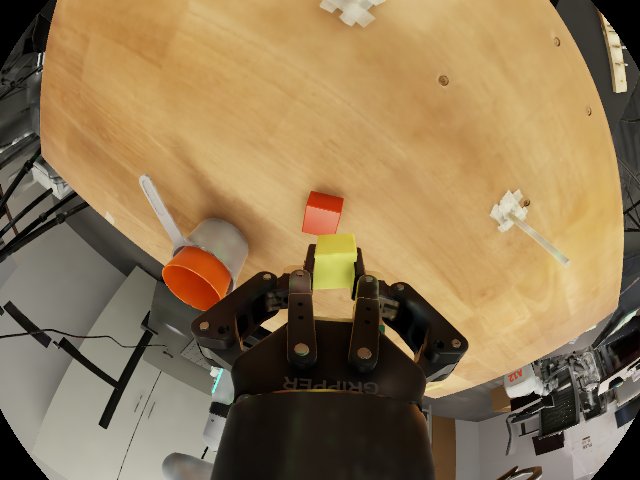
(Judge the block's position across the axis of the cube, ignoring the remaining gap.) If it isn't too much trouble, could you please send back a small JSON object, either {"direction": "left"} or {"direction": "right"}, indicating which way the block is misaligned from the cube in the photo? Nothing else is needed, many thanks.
{"direction": "right"}
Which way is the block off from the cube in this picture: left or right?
right
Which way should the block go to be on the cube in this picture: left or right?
left
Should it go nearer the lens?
No
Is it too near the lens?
Yes
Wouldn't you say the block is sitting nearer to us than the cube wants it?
Yes
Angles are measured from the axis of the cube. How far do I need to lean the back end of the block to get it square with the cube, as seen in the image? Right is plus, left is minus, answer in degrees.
-2.7°
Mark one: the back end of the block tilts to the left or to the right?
right
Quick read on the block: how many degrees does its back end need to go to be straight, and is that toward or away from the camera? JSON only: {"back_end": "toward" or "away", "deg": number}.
{"back_end": "away", "deg": 16.0}
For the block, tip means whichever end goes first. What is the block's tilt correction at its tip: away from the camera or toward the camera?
The tip needs 16.0° toward the camera.
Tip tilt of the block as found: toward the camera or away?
As found, the tip is tilted 16.0° away from the camera.
